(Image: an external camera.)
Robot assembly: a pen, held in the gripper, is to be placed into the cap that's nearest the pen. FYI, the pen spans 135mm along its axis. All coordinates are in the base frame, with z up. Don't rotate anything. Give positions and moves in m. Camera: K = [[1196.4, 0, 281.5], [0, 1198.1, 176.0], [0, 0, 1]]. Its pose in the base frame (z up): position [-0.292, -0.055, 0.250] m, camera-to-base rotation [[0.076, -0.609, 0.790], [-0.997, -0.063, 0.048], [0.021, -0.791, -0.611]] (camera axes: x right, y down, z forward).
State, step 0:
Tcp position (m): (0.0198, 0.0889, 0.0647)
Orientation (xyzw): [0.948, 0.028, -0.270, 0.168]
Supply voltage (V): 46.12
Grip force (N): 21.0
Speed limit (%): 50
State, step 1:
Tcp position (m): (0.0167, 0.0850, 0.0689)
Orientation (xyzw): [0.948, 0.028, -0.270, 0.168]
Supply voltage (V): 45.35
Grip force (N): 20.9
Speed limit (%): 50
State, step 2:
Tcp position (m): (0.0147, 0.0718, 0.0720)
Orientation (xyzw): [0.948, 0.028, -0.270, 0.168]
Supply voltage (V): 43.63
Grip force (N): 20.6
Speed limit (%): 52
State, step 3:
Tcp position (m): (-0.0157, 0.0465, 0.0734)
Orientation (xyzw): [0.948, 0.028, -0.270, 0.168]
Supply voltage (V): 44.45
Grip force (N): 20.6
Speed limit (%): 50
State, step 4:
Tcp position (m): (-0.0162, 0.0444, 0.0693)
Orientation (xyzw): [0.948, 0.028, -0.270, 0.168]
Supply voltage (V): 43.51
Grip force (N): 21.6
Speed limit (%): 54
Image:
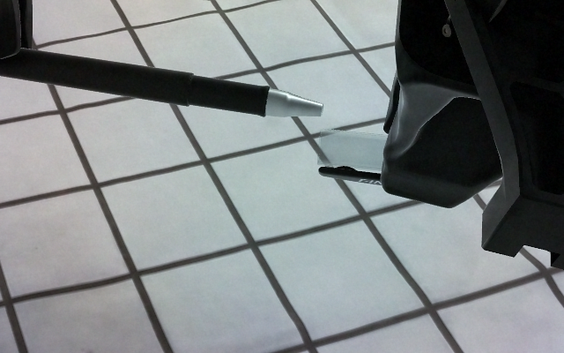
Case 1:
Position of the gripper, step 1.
(0.0167, 0.0850, 0.0689)

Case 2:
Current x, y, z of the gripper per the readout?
(-0.0162, 0.0444, 0.0693)

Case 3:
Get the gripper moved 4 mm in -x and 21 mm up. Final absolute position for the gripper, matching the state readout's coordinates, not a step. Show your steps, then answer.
Now at (-0.0162, 0.0444, 0.0693)
Move by (-0.0040, 0.0000, 0.0210)
x: -0.0162 - 0.0040 = -0.0202
y: 0.0444 + 0.0000 = 0.0444
z: 0.0693 + 0.0210 = 0.0903
Answer: (-0.0202, 0.0444, 0.0903)
